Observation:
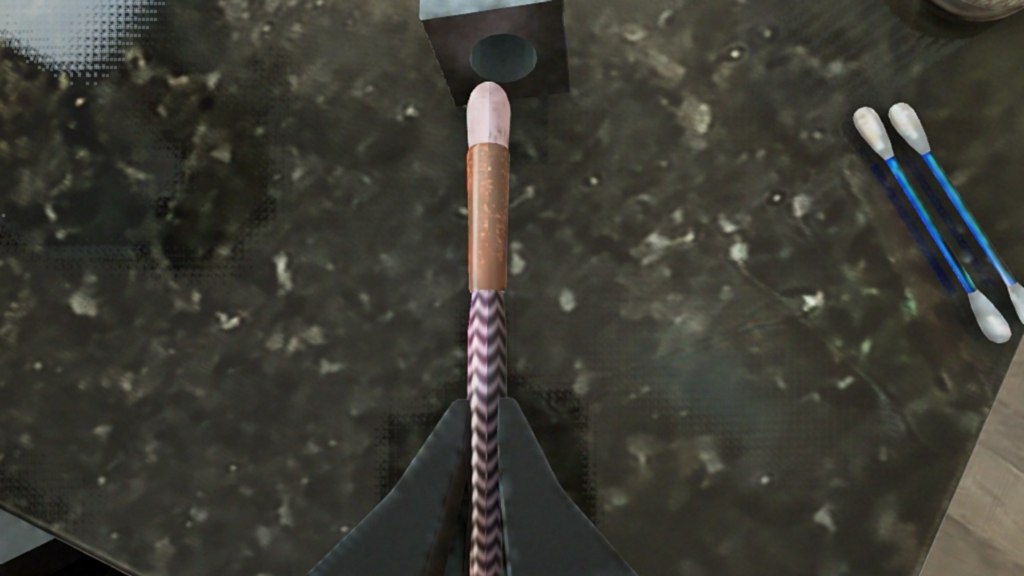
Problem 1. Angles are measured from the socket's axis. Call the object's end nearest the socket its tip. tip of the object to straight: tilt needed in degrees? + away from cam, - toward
+10°
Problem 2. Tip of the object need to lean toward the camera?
No
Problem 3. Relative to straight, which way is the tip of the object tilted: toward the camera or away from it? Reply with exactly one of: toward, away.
toward
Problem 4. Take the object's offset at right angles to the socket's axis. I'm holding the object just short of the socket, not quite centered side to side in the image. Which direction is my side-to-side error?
Leftward.
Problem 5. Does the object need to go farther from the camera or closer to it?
Closer to the camera, by 3 mm.
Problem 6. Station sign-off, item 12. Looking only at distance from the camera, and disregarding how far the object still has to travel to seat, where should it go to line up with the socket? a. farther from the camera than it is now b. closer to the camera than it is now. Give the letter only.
b
